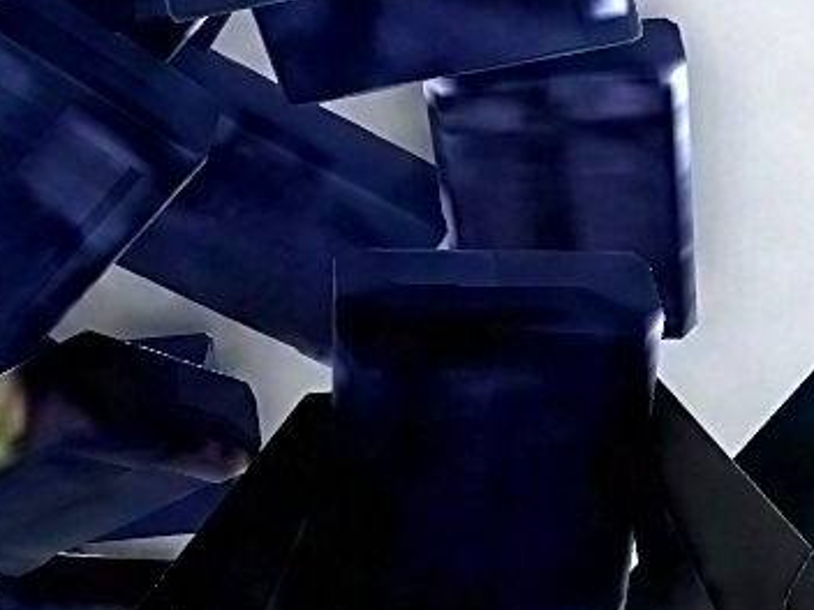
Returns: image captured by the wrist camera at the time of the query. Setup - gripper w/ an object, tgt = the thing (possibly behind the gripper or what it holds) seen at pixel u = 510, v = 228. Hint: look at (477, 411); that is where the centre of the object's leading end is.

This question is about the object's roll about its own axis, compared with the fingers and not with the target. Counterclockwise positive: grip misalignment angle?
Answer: -6°
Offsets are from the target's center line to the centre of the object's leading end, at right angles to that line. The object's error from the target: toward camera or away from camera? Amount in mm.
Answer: Away from camera, 1.9 mm.
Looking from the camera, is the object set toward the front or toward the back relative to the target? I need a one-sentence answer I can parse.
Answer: It is set toward the back.
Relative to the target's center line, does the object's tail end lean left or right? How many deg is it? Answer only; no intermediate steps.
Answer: 5° right
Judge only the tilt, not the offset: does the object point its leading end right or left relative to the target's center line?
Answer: Left
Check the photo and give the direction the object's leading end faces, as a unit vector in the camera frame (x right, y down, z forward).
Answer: [-0.05, -0.41, 0.91]
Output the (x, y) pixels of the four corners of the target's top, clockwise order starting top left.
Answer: (432, 90), (552, 81), (580, 351), (473, 357)
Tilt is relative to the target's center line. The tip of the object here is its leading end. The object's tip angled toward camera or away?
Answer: away
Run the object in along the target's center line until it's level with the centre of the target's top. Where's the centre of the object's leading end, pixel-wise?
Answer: (485, 238)
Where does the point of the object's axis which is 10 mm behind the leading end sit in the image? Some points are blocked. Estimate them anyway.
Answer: (483, 476)
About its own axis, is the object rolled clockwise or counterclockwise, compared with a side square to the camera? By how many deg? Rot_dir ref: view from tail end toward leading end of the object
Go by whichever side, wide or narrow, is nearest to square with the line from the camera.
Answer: 7° clockwise
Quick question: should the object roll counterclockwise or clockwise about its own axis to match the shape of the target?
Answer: Counterclockwise
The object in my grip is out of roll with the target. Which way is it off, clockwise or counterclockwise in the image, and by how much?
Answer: Clockwise, by 9°.
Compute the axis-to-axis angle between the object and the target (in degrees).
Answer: 7
